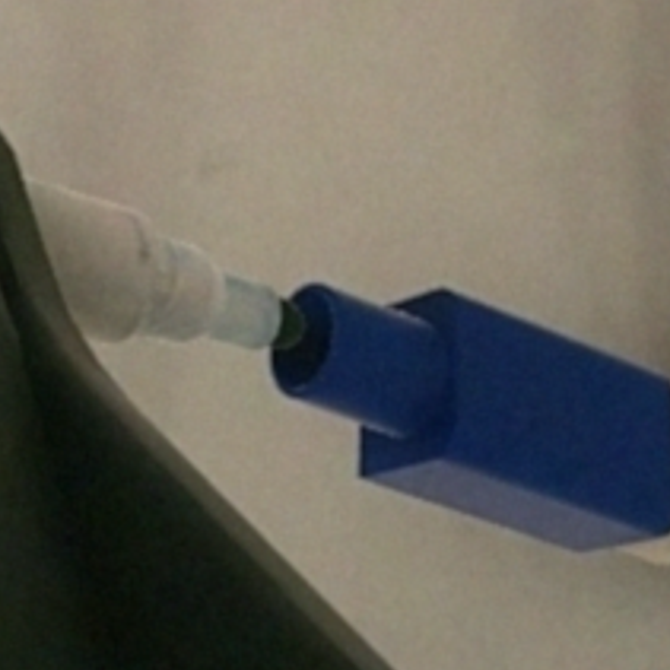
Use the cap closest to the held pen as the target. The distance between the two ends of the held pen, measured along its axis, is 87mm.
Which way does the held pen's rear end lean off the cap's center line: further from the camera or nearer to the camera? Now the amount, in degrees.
Nearer, 4°
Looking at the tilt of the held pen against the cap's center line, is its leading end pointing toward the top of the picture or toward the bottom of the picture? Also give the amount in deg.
Up, 3°
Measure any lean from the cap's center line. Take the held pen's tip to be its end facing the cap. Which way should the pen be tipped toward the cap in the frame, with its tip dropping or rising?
dropping
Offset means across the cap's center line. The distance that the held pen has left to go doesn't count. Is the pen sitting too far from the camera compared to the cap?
No
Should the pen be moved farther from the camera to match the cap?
Yes
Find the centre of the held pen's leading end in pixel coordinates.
(299, 328)
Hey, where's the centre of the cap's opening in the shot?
(302, 338)
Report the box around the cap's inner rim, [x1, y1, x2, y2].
[273, 291, 332, 387]
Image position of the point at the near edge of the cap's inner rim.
(329, 349)
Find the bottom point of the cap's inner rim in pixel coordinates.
(288, 387)
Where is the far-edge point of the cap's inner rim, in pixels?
(276, 329)
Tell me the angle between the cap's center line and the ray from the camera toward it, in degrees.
56°
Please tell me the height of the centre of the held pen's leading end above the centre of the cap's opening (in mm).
5.9 mm
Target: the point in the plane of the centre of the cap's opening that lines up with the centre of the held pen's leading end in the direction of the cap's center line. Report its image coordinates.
(365, 352)
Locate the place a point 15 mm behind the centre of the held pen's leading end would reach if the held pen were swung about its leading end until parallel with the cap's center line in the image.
(125, 264)
